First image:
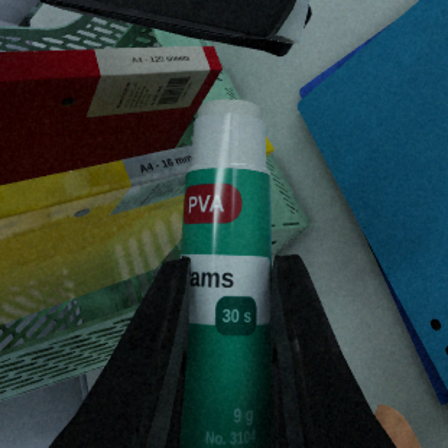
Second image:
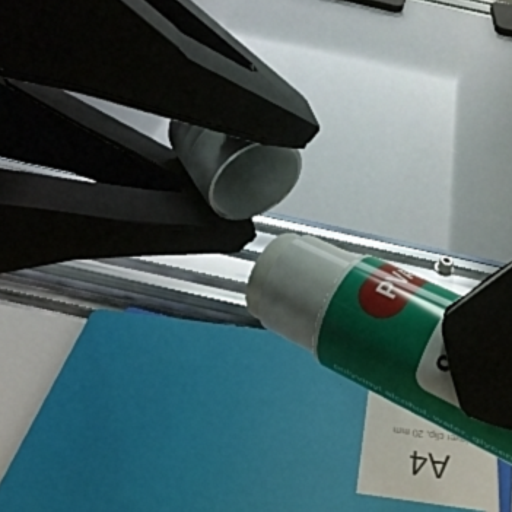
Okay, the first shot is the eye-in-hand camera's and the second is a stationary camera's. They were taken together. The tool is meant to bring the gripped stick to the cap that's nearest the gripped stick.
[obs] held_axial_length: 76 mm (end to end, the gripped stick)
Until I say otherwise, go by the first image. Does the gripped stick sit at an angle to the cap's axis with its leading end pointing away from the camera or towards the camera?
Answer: away

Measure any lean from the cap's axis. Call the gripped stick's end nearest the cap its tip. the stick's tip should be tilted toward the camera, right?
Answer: yes

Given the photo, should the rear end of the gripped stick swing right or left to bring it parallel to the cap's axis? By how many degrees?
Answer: 11.9° left

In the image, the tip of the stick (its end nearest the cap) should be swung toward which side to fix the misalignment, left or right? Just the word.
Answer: right

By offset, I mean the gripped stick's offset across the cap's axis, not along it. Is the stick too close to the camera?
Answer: No.

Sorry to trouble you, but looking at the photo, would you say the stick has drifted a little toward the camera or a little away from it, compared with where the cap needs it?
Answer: away

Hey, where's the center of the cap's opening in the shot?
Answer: (258,33)

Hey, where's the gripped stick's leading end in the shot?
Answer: (230,108)

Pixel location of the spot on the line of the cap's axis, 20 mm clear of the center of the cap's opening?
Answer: (237,117)

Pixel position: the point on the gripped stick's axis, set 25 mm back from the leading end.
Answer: (227,217)

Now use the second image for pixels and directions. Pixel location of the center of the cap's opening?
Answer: (256,180)

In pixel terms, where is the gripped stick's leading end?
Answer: (271,273)

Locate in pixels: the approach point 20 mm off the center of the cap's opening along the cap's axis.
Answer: (308,252)

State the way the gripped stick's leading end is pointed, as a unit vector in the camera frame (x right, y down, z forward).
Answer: [-0.85, -0.33, 0.41]

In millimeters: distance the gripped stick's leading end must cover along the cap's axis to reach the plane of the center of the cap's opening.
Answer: 19.0 mm

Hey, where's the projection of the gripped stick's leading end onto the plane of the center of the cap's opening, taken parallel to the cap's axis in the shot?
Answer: (225,203)

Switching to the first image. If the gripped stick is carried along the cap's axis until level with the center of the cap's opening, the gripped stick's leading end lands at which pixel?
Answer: (248,33)

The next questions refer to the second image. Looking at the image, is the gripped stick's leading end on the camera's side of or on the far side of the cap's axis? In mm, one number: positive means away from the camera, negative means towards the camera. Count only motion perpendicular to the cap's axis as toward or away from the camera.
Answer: 0.3

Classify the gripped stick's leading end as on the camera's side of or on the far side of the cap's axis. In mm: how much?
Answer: 0.3 mm to the far side
